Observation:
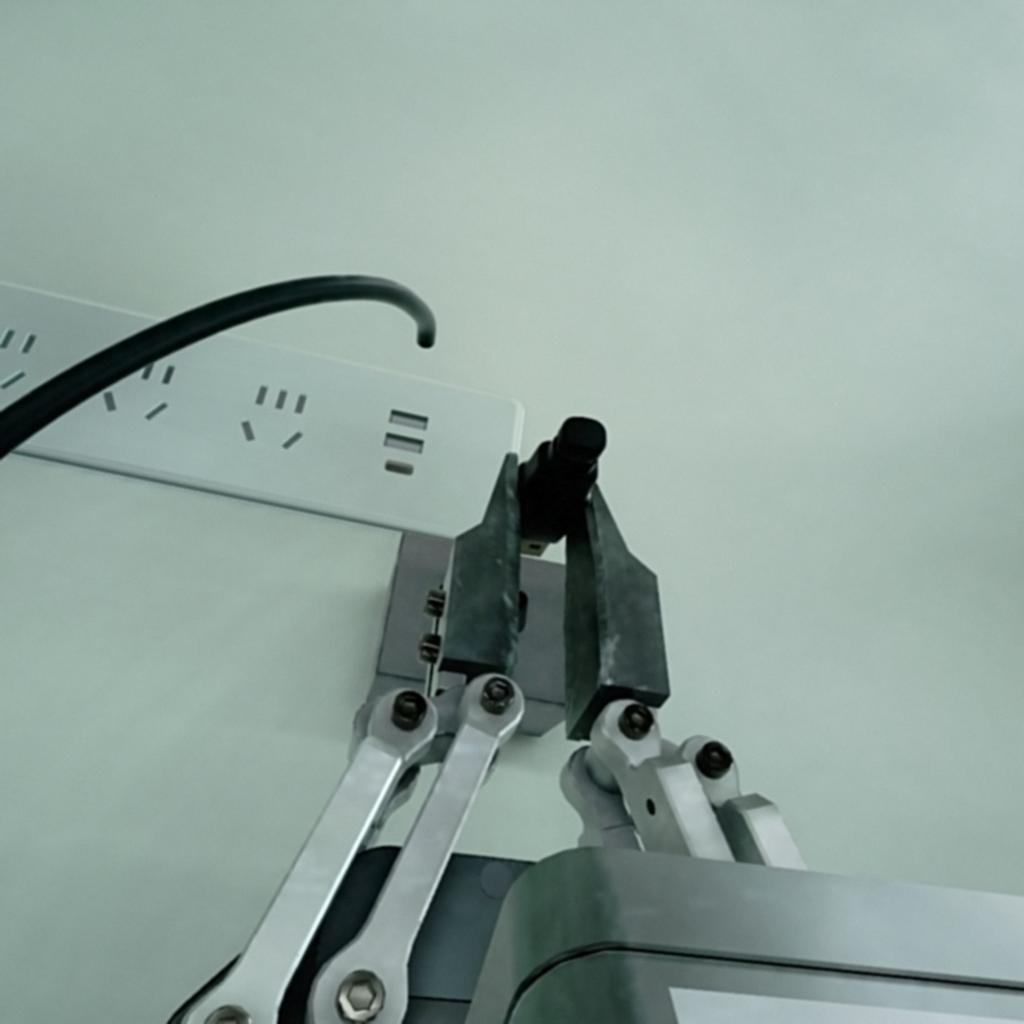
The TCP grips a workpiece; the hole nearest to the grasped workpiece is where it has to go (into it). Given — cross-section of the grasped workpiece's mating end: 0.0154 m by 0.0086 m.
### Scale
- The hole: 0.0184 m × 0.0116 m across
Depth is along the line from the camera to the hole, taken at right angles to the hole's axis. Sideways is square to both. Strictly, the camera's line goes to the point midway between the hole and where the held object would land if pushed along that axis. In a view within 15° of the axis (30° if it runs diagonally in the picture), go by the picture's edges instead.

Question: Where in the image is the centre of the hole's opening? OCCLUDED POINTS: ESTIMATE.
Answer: [492, 606]
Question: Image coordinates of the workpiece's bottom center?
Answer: [517, 545]
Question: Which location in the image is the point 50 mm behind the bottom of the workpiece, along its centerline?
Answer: [579, 442]
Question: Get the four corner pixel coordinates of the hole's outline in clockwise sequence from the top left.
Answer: [460, 579], [528, 592], [524, 634], [454, 621]
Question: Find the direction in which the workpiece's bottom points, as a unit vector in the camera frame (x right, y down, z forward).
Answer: [-0.23, 0.42, 0.88]
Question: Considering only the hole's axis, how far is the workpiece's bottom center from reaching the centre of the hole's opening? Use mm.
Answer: 17.9 mm
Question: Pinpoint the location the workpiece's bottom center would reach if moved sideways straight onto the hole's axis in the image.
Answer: [507, 582]
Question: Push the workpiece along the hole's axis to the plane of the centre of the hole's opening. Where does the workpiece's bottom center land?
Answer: [501, 572]
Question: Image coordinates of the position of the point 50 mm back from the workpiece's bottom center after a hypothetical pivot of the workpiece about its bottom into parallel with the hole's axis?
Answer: [579, 441]
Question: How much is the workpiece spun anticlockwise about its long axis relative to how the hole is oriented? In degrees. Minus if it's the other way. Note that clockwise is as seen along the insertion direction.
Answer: 3
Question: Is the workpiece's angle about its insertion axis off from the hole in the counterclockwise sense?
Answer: Yes.
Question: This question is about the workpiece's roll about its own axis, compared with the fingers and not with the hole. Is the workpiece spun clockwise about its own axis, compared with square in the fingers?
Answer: no
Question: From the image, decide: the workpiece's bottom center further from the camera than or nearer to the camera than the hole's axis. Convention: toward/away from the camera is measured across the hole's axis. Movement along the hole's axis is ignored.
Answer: further
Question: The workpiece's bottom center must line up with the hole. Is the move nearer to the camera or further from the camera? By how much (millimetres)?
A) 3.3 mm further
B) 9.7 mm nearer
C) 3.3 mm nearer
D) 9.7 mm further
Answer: B
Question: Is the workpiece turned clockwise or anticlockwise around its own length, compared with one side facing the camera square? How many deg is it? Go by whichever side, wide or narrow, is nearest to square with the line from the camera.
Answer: anticlockwise, 25 deg
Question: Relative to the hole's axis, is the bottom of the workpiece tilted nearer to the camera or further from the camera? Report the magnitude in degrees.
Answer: 0 deg
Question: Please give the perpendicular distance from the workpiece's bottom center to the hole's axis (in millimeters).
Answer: 10.0 mm
